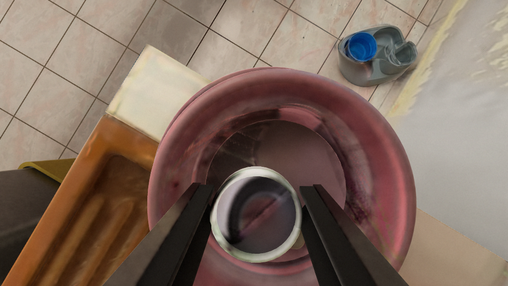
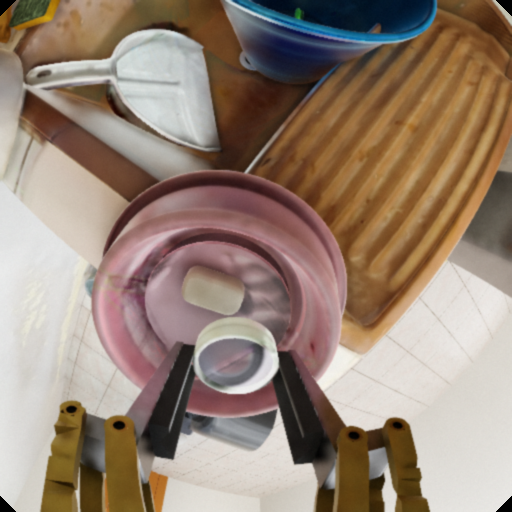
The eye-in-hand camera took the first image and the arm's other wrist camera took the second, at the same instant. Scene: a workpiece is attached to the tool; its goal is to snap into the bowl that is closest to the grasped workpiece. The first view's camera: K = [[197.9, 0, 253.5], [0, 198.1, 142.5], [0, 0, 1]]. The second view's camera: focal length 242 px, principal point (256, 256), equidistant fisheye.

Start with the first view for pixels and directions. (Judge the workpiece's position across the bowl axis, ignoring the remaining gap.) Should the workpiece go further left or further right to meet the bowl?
right
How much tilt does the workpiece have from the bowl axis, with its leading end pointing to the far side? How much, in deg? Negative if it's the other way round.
-1
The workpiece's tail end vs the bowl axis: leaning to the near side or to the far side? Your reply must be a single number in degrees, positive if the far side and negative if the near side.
1
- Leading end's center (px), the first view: (256, 206)
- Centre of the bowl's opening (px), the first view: (283, 201)
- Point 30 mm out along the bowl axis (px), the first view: (294, 220)
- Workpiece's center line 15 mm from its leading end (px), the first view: (256, 216)
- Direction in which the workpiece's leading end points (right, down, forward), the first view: [0.00, -0.02, 1.00]
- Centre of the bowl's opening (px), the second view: (209, 347)
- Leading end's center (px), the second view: (236, 349)
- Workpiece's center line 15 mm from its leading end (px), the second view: (235, 366)
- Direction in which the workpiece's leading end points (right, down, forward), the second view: [-0.05, -0.30, 0.95]
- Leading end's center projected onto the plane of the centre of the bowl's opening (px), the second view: (236, 347)
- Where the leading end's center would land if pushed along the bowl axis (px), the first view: (255, 205)
